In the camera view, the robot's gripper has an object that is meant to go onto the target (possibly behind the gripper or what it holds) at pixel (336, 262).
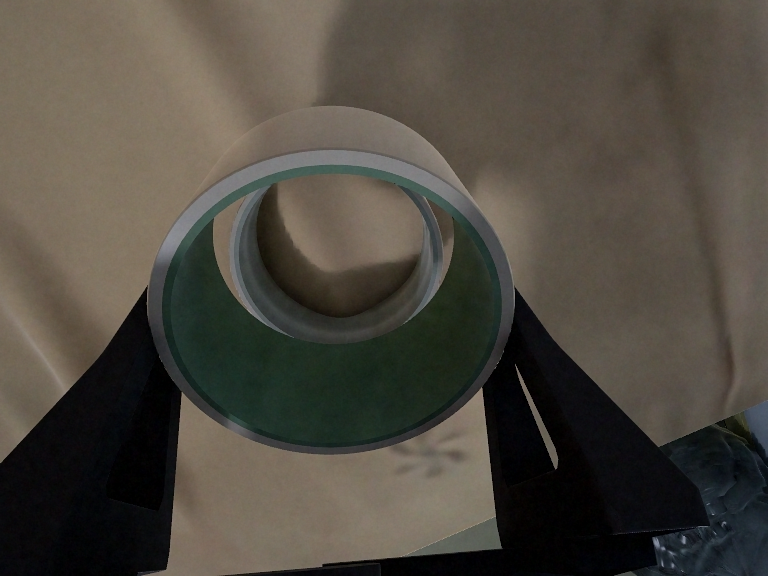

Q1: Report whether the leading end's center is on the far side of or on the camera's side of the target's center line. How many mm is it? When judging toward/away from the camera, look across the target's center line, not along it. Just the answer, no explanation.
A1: Camera's side, 16.7 mm

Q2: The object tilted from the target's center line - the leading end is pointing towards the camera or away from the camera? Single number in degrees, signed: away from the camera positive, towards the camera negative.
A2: -7

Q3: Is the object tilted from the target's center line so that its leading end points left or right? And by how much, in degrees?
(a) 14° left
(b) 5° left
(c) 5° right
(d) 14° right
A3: b

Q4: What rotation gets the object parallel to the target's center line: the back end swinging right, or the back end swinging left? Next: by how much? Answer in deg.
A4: Left, 5°

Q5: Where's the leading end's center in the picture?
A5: (336, 247)

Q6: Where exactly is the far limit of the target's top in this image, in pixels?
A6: (320, 355)

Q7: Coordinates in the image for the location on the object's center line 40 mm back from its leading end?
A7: (337, 316)

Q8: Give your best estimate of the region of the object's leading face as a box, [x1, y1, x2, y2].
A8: [195, 105, 469, 355]

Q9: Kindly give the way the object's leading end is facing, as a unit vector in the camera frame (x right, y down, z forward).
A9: [-0.09, -0.50, 0.86]

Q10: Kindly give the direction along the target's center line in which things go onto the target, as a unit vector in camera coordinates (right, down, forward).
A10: [-0.03, -0.38, 0.92]

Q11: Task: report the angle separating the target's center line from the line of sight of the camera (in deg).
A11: 20°

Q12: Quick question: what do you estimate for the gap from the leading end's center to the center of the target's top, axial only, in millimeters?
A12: 32.6 mm

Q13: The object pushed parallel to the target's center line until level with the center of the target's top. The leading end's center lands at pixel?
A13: (341, 221)

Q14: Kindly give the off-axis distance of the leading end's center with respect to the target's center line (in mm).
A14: 16.7 mm
